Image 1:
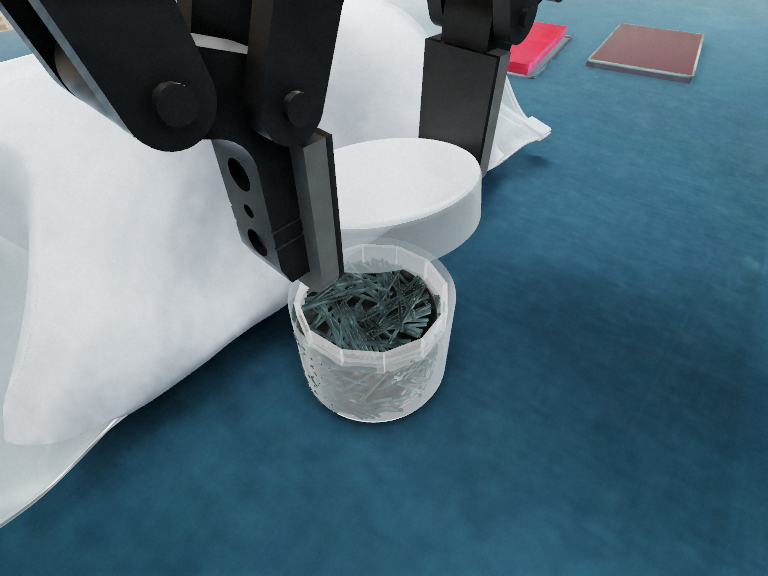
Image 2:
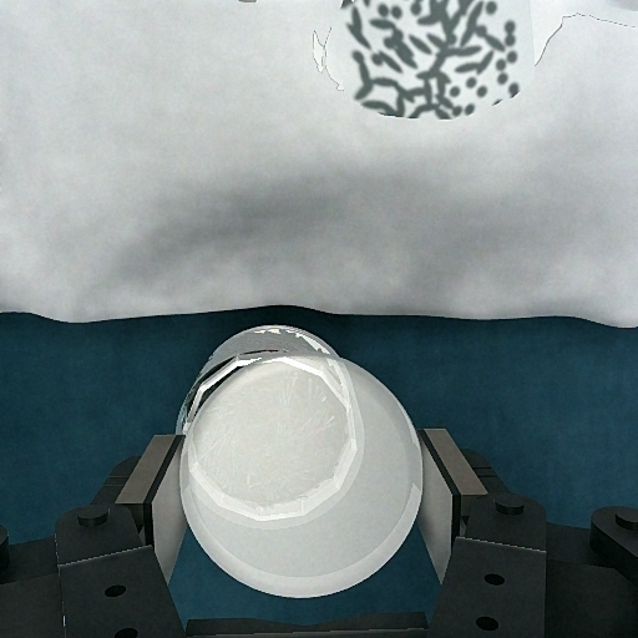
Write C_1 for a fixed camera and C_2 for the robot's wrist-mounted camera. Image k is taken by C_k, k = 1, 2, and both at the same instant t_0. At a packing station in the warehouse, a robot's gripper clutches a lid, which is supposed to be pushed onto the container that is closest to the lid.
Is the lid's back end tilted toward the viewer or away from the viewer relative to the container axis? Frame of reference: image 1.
away
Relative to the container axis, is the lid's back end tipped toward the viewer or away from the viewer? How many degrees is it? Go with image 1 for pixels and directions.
away, 7°
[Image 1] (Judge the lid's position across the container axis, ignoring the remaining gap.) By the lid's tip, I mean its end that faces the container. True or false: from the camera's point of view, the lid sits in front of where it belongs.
False
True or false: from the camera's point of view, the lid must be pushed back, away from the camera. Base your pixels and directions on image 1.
False
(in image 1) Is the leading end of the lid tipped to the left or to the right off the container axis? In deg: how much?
right, 7°
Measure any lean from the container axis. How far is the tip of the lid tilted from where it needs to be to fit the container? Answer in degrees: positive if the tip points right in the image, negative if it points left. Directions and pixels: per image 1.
+7°
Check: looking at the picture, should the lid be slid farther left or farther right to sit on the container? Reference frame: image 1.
Farther left
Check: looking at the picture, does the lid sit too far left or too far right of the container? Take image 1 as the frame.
Too far right
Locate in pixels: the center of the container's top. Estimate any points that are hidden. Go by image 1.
(372, 293)
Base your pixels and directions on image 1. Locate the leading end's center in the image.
(383, 215)
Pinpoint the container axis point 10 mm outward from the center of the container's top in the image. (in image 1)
(371, 269)
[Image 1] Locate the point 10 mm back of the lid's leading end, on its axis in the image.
(378, 182)
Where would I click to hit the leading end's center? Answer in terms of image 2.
(301, 464)
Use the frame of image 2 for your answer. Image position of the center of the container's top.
(270, 440)
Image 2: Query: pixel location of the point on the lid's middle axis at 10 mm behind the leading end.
(302, 474)
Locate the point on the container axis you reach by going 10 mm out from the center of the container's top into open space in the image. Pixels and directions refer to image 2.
(268, 454)
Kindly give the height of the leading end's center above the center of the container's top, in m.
0.0234 m
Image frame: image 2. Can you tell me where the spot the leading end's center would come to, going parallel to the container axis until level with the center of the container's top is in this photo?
(301, 429)
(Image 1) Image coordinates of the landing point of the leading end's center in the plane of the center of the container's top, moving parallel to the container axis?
(384, 274)
